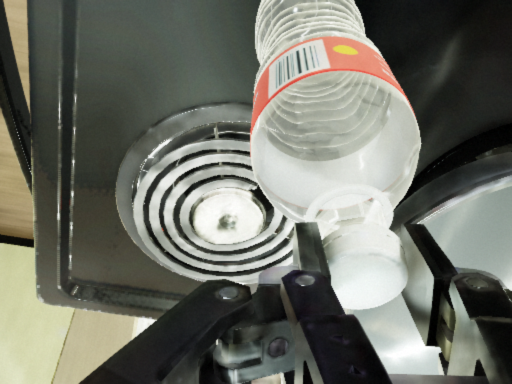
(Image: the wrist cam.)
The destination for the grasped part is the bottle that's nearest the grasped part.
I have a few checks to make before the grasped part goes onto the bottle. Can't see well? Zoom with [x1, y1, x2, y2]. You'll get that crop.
[270, 160, 430, 320]
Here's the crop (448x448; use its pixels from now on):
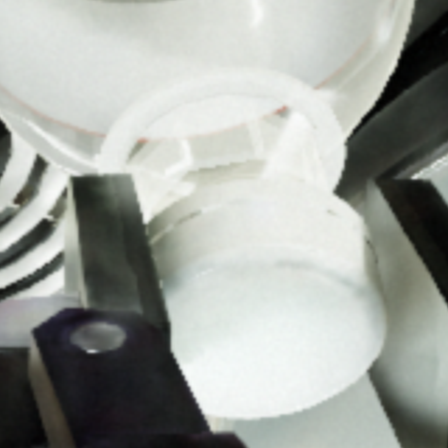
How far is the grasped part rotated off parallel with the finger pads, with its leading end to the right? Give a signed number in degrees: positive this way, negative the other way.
-1
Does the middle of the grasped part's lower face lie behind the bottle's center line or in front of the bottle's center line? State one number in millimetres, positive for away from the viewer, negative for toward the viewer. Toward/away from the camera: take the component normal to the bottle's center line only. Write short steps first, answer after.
Leading end at (246, 266), bottle at (232, 225)
Gap along the axis ≈ 1.5 mm
Pushed straight on, it lands at (244, 257)
Its miss has a component of 34.1 px away from the viewer
Scale that way ≈ 6.16 px/mm
Offset = 34.1 / 6.16 = 5.5 mm
Answer: 5.5
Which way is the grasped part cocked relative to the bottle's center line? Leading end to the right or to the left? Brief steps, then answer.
Leading end at (246, 266)
10 mm back along its center line: (260, 333)
If it were straight, that would be at (262, 333)
The difference has a component of 2.5 px to the left
At about 9.32 px/mm, that's 2.5 / 9.32 = 0.3 mm
Its rear end leans asin(0.3 / 10) = 2° that way, so its leading end points to the right
Answer: right
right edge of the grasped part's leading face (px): (372, 242)
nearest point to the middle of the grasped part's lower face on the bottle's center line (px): (234, 234)
